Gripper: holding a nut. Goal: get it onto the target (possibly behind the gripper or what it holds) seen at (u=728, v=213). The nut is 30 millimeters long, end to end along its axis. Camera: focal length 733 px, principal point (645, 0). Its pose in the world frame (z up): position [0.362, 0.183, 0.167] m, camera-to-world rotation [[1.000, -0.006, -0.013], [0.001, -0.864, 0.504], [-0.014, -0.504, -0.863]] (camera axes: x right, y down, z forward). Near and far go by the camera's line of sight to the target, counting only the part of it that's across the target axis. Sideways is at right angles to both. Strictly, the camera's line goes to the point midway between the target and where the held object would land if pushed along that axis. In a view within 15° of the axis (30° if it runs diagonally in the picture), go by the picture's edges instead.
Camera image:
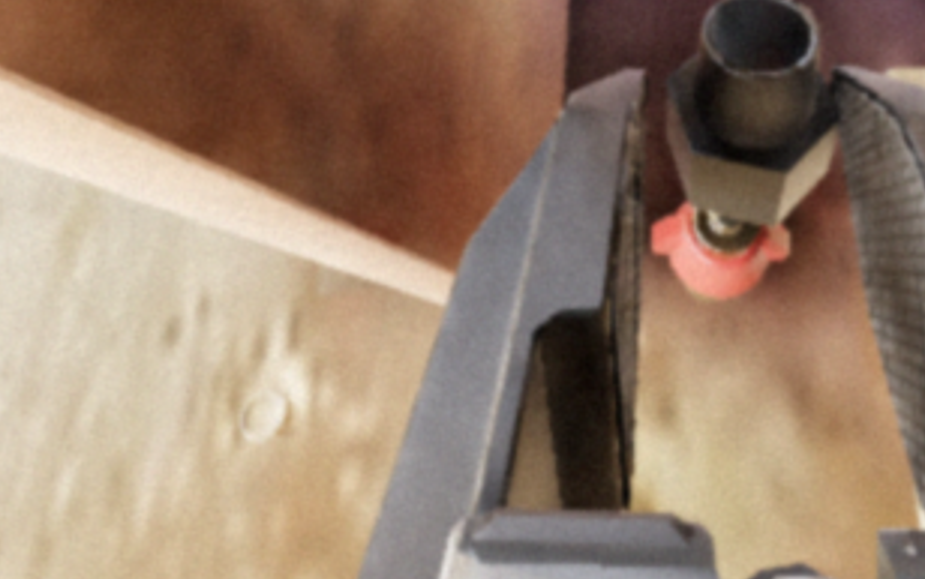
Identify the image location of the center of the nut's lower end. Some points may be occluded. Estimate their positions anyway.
(744, 155)

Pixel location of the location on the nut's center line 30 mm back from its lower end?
(761, 31)

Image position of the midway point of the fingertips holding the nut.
(750, 56)

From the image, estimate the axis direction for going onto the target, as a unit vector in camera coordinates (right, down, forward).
[0.01, 0.50, 0.86]

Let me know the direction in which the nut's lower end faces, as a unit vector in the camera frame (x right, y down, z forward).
[0.03, 0.67, 0.74]

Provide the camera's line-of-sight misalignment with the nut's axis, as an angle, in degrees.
31 deg

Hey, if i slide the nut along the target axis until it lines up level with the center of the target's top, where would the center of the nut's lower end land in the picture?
(742, 162)

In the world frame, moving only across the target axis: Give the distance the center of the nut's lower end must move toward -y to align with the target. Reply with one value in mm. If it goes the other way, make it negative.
7.9

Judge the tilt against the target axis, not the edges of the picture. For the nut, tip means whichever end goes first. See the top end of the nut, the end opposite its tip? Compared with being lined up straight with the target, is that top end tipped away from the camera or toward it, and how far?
Away from the camera, 11 degrees.

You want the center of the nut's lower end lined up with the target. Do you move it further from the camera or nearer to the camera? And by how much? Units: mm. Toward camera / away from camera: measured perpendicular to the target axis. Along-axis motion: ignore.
Nearer, 8.4 mm

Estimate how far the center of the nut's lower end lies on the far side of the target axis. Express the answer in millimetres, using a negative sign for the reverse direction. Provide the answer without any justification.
8.4

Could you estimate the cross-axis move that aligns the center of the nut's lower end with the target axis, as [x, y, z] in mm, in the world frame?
[-2.7, -7.9, 0.0]

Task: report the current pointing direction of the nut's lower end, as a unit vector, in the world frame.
[0.02, -0.21, -0.98]

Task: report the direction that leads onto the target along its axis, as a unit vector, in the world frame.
[0.00, 0.00, -1.00]

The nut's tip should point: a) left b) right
a
